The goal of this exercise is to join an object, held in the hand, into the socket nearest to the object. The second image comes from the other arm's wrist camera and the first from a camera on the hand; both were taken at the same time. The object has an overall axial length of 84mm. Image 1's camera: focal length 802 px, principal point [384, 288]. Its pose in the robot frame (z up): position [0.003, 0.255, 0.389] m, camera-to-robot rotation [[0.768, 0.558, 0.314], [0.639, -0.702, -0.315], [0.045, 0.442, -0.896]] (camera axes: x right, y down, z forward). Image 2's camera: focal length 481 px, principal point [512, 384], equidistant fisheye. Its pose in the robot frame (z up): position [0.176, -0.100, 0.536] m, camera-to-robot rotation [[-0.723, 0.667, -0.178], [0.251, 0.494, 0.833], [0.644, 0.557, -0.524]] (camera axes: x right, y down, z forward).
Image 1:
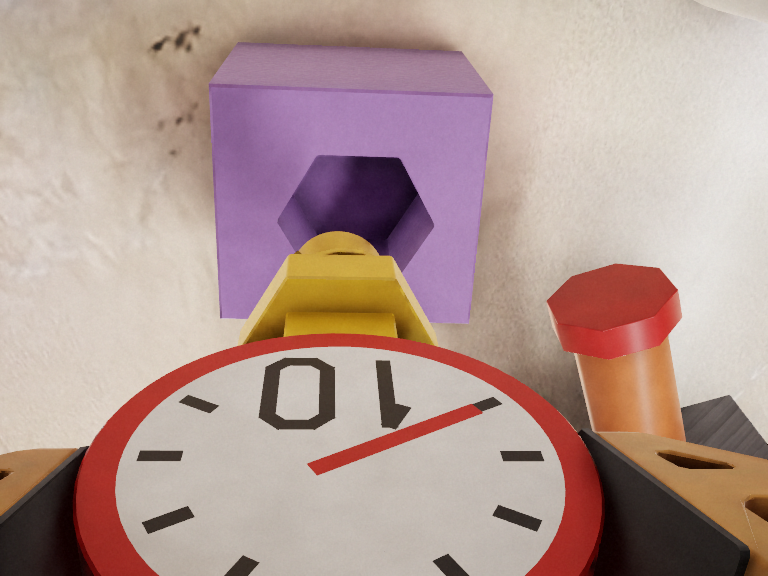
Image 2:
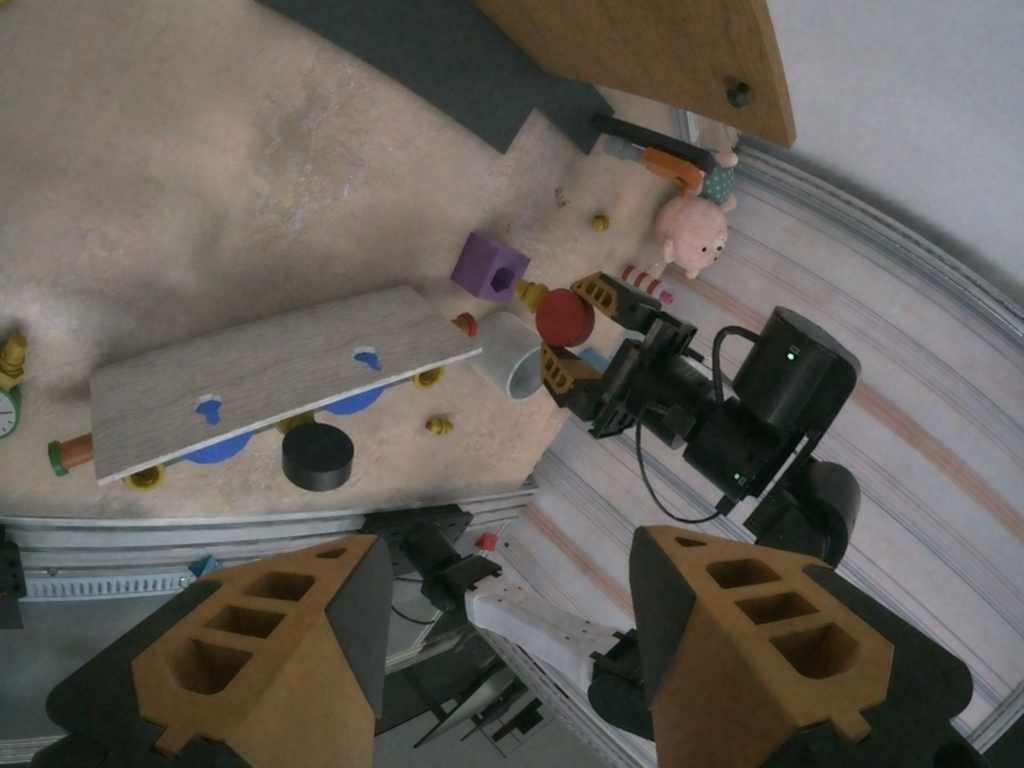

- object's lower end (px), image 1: [337, 268]
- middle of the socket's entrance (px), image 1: [356, 223]
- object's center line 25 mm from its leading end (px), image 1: [339, 344]
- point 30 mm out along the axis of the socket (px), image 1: [358, 295]
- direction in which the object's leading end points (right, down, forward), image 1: [-0.06, -0.44, 0.90]
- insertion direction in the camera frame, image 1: [-0.04, -0.44, 0.90]
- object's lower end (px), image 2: [518, 285]
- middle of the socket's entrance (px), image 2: [502, 279]
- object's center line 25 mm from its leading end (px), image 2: [537, 298]
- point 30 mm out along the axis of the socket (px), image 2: [524, 293]
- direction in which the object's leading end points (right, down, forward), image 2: [-0.64, -0.57, 0.51]
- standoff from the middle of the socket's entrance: 19.9 mm
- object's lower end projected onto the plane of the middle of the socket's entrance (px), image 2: [504, 275]
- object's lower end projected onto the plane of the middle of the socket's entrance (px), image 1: [338, 224]

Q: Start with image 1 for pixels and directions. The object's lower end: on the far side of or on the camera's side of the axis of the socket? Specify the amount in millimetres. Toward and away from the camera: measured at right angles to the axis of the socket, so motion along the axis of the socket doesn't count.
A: 0.1 mm to the far side

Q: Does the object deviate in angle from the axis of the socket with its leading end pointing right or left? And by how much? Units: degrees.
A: 1° left
